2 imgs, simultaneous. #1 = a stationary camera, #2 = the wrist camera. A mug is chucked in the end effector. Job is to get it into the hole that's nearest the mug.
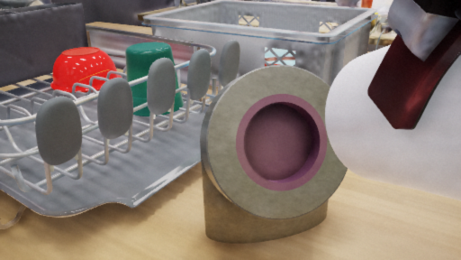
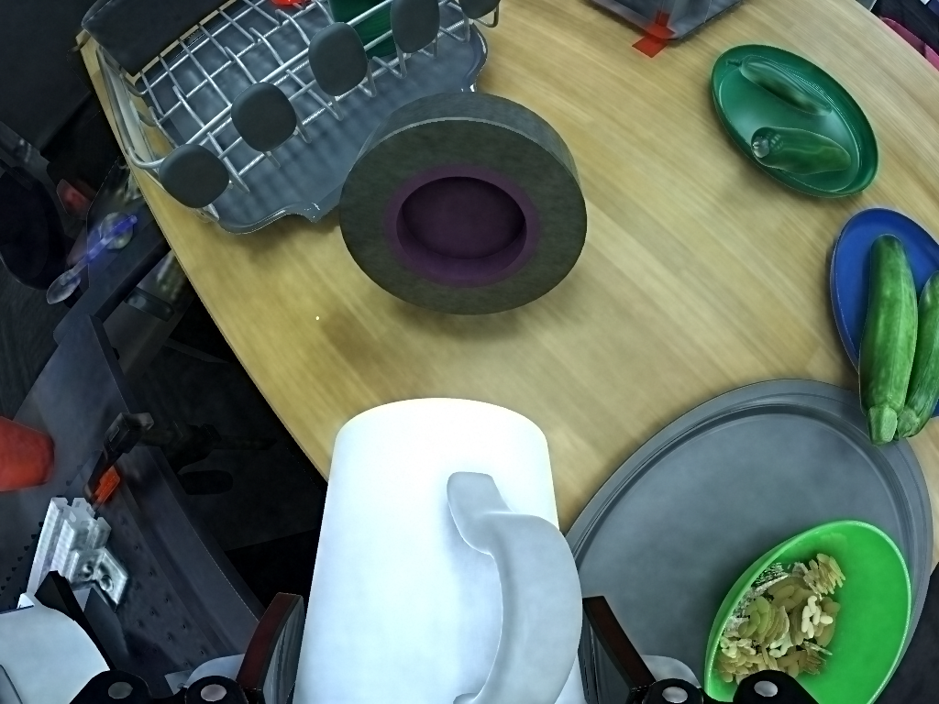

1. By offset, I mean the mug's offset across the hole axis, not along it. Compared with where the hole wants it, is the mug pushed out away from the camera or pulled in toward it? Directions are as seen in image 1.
Pushed out
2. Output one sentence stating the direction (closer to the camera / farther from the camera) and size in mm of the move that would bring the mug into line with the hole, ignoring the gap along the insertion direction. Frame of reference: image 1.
Move it 2.6 mm closer to the camera.
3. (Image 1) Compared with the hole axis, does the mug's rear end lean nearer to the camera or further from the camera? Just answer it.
Further
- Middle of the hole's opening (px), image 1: [282, 142]
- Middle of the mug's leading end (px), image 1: [380, 116]
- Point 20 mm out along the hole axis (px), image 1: [292, 143]
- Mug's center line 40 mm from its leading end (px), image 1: [447, 111]
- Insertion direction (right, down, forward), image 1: [-0.23, 0.00, 0.97]
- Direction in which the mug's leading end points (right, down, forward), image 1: [-0.31, 0.02, 0.95]
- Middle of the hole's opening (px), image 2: [461, 232]
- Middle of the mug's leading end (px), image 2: [441, 453]
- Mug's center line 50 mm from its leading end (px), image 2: [440, 621]
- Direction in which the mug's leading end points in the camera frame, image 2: [-0.02, -0.78, 0.62]
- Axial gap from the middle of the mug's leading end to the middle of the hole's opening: 0.1273 m
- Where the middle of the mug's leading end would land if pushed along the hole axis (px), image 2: [468, 204]
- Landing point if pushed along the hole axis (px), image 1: [286, 121]
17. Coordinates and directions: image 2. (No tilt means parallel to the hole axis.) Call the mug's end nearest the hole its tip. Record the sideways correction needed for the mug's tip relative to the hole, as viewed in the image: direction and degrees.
Right, 5°
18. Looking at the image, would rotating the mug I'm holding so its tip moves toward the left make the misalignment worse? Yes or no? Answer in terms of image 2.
Yes
